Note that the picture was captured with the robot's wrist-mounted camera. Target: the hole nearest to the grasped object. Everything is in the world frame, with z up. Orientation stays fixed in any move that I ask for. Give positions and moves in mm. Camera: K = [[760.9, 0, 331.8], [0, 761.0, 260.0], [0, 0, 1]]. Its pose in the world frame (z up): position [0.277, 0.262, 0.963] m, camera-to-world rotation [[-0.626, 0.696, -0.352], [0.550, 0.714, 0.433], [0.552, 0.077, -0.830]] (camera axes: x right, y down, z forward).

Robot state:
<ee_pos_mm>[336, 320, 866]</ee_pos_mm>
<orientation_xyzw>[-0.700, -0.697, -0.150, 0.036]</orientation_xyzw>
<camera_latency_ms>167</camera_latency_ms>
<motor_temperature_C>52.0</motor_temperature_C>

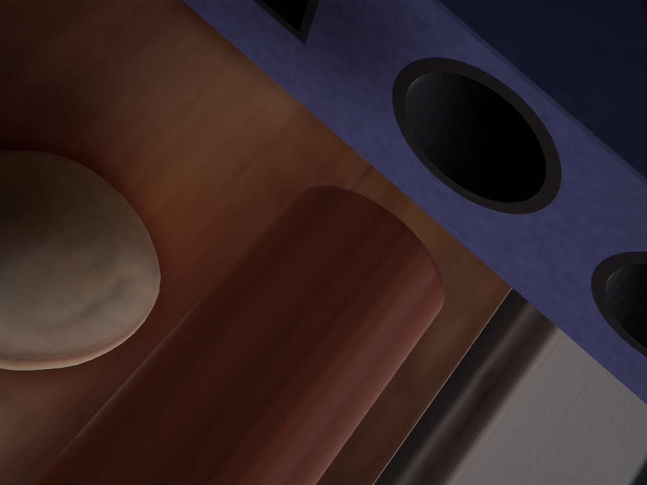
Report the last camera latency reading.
167 ms

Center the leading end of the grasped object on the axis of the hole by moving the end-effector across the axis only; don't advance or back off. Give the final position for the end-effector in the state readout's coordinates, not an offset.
[336, 324, 861]

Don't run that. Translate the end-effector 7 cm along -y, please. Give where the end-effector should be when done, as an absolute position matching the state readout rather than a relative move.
[336, 250, 866]
